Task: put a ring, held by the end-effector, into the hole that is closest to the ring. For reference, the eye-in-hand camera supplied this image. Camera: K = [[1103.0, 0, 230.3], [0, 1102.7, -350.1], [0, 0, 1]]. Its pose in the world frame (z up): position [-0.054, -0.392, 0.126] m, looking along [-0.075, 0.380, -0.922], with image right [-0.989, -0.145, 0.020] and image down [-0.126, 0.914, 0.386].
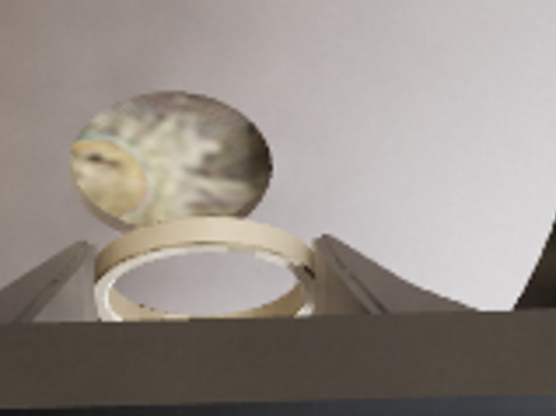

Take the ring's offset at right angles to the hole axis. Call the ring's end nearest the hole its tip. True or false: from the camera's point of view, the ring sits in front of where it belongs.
True
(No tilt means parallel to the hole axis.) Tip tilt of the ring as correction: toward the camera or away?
As correction, the tip should be tilted 14.1° away from the camera.
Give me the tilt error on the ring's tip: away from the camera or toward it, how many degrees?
Toward the camera, 14.1°
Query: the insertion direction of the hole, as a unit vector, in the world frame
[0.00, 0.00, -1.00]
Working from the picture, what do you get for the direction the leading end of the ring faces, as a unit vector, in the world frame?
[0.04, -0.24, -0.97]
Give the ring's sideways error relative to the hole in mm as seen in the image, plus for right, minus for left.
+5.1 mm
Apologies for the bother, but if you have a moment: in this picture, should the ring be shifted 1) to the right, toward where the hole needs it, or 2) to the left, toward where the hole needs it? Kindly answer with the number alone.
2
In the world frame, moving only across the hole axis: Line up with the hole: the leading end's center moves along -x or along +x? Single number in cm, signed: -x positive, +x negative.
-0.47
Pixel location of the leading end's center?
(205, 272)
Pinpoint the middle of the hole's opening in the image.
(171, 169)
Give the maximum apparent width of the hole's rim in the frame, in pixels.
203
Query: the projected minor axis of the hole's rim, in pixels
150
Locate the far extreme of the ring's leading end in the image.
(202, 322)
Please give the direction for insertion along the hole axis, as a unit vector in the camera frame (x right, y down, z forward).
[-0.02, -0.39, 0.92]
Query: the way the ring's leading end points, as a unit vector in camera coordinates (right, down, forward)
[-0.03, -0.60, 0.80]
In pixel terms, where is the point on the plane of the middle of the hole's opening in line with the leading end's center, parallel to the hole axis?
(205, 156)
